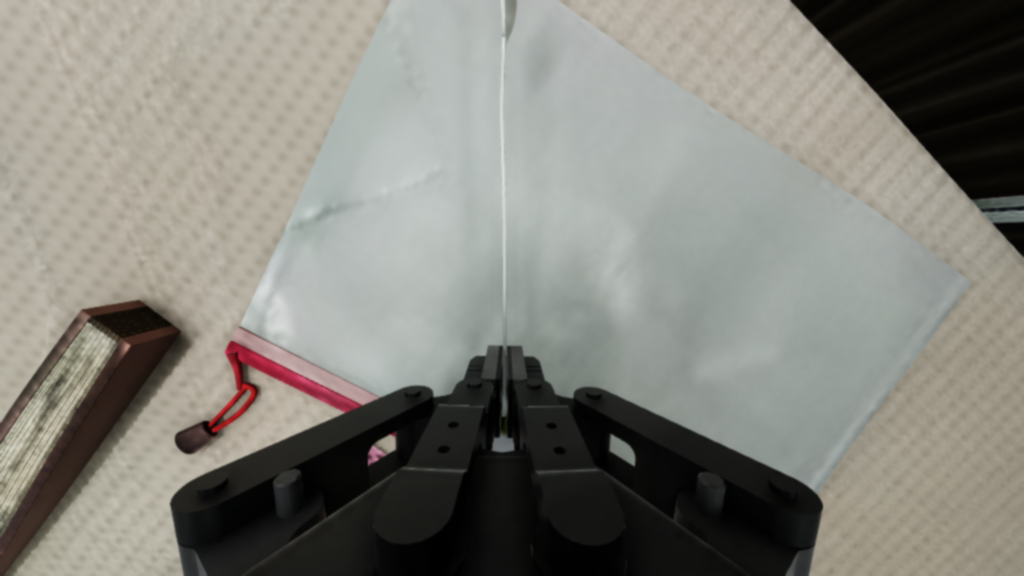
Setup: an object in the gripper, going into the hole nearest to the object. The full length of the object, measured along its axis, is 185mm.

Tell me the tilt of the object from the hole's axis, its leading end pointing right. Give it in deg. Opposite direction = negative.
14
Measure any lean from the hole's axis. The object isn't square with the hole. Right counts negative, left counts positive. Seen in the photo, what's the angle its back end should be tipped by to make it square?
-14°
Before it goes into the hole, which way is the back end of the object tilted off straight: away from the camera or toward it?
The back end is tilted 4° toward the camera.
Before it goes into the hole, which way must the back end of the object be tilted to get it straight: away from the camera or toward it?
The back end must be tilted 4° away from the camera.
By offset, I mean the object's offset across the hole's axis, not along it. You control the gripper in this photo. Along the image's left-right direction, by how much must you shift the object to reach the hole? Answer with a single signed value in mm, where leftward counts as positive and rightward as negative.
-0.7 mm
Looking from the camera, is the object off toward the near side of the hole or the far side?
Far side
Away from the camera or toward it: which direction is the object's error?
Away from the camera.
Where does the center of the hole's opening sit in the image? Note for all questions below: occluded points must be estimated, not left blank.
(503, 423)
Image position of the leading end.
(503, 415)
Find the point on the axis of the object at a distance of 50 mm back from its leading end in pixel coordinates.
(504, 308)
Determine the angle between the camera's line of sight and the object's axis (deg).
61°
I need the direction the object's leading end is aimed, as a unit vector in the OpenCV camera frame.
[0.00, 0.99, 0.16]
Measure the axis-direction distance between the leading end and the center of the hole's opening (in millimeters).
2.4 mm
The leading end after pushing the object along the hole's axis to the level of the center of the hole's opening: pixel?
(502, 420)
